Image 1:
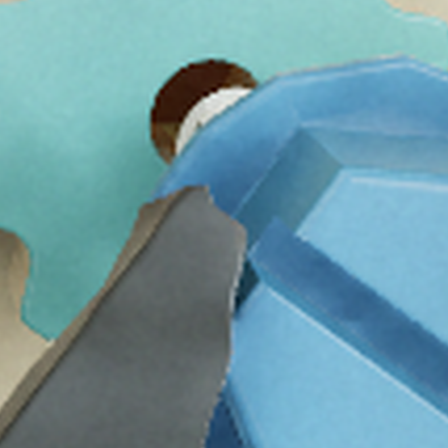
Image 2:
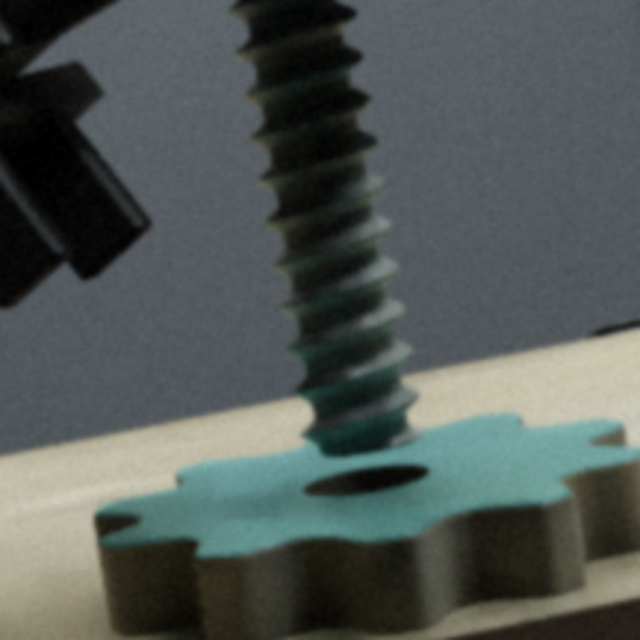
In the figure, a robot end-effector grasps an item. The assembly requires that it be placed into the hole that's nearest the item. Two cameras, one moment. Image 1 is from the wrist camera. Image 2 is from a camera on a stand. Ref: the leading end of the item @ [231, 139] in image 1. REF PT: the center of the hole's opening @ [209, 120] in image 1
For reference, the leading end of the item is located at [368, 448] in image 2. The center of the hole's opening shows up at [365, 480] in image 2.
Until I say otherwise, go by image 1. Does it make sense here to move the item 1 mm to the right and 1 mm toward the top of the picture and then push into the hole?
Not yet. That move goes the wrong way. Swing the item's back end 3° to the right and 4° toward the bottom of the picture, pivoting on its leading end. Shift the item 1 mm to the left and 1 mm toward the top of the picture. Then slide it straight in.
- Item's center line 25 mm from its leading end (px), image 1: [293, 210]
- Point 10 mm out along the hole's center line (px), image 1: [235, 150]
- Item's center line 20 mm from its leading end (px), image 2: [333, 238]
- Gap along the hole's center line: 3 mm
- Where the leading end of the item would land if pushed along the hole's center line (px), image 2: [373, 482]
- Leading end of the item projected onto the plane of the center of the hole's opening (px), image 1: [222, 130]
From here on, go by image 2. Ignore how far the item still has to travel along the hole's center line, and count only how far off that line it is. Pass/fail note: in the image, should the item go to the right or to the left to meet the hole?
To the left
